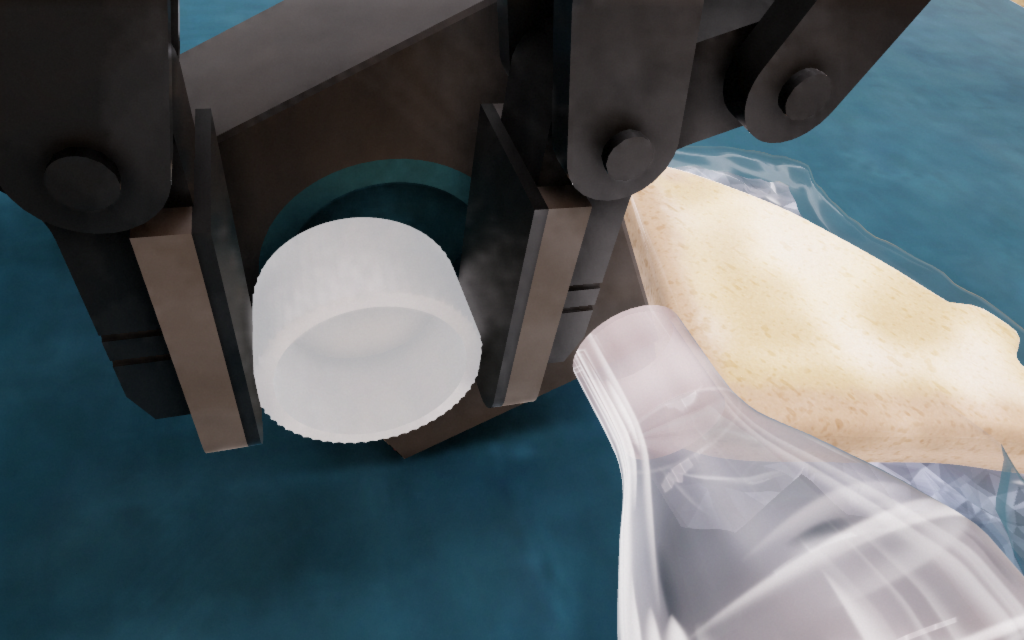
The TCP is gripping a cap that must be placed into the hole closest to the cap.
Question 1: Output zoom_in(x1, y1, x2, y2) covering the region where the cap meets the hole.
zoom_in(140, 40, 650, 550)
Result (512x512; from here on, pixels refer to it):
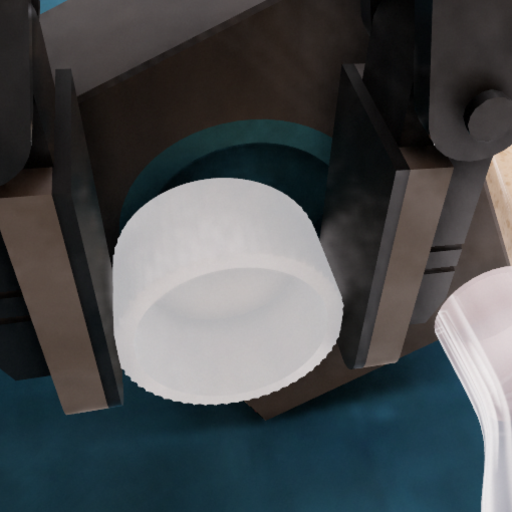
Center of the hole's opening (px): [252, 228]
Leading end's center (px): [218, 252]
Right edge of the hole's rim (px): [349, 207]
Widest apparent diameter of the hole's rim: 204 px
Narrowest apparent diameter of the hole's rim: 152 px
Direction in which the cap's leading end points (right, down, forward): [-0.28, -0.70, 0.66]
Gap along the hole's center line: 7 mm
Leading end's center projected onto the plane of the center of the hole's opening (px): [212, 223]
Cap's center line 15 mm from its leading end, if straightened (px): [233, 324]
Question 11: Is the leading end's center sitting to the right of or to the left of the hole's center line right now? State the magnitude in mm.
Left, 6 mm
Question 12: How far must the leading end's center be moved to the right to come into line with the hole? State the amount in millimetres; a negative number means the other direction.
6
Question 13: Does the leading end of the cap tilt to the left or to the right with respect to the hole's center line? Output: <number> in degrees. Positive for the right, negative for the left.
0
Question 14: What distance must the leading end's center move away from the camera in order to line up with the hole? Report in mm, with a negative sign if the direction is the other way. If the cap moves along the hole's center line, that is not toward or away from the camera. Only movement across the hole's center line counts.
3
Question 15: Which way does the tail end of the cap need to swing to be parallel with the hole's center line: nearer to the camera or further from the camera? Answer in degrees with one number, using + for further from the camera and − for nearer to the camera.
1
